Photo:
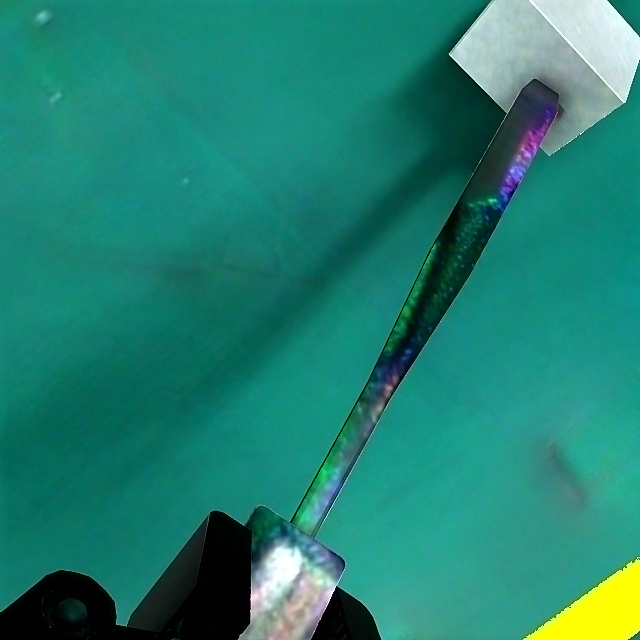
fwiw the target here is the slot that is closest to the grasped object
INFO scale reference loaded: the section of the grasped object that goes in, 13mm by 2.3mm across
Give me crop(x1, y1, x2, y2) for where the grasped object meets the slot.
crop(430, 30, 600, 200)
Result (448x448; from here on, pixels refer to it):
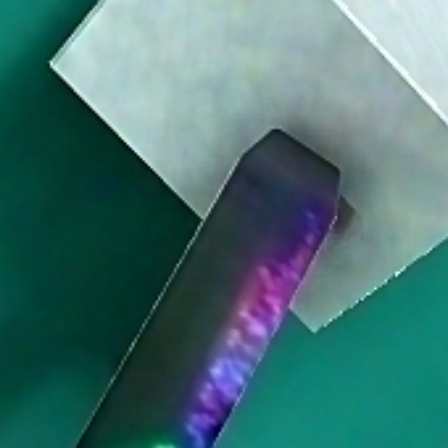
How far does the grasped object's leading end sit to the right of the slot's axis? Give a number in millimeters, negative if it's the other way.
-2.6
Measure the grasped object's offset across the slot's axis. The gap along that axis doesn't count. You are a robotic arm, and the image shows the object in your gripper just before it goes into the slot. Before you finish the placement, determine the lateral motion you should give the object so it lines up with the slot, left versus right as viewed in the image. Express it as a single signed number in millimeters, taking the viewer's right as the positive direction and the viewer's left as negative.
+2.6 mm
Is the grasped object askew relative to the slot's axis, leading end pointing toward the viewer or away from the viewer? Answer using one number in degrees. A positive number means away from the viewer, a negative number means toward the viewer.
-4
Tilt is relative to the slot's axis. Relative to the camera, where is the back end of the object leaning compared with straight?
Away from the camera
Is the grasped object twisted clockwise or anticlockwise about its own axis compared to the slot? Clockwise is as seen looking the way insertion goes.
anticlockwise
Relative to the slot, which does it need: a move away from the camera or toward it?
away
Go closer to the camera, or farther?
Farther.
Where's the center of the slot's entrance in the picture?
(309, 193)
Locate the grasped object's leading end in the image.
(304, 155)
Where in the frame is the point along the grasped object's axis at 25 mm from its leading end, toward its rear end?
(238, 274)
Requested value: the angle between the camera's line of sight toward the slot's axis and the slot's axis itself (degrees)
26
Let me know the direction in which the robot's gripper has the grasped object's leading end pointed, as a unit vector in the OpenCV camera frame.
[0.51, -0.75, 0.42]
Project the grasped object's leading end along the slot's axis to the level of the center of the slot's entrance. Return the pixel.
(306, 150)
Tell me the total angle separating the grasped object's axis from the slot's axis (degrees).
4
